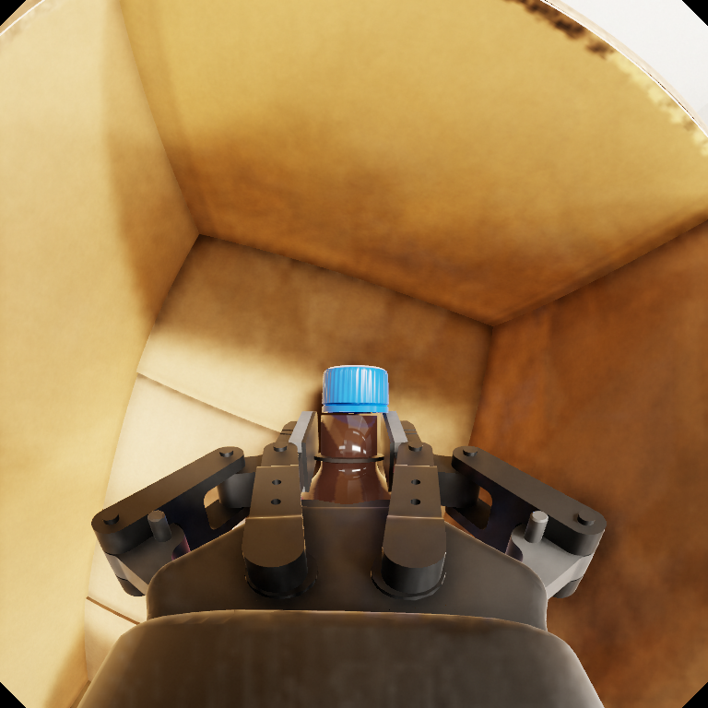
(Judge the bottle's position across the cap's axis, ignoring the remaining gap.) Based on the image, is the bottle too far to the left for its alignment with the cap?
Yes
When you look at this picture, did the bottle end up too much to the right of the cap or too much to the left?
left
